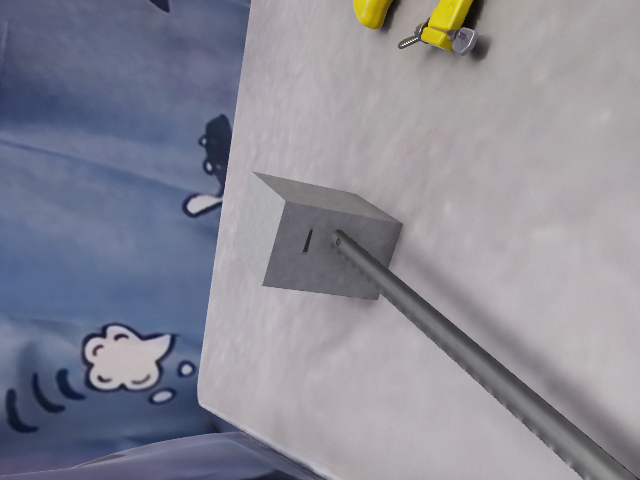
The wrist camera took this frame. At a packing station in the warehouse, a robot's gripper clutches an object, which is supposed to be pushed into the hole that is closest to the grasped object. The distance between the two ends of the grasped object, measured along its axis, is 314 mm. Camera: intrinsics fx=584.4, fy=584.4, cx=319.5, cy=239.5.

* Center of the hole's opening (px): (308, 241)
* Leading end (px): (332, 235)
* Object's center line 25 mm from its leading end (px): (359, 259)
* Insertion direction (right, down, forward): [-0.37, -0.34, 0.87]
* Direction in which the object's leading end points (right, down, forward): [-0.46, -0.42, 0.79]
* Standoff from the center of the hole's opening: 14 mm
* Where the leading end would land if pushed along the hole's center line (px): (321, 226)
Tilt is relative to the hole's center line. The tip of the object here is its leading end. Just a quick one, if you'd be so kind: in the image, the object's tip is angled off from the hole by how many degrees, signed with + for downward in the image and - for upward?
-6°
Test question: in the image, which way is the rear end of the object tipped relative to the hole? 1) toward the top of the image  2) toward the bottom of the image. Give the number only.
2
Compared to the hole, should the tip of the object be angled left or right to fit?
Right.
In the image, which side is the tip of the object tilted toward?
Left
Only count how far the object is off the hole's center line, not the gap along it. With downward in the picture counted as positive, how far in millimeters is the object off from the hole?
-7 mm
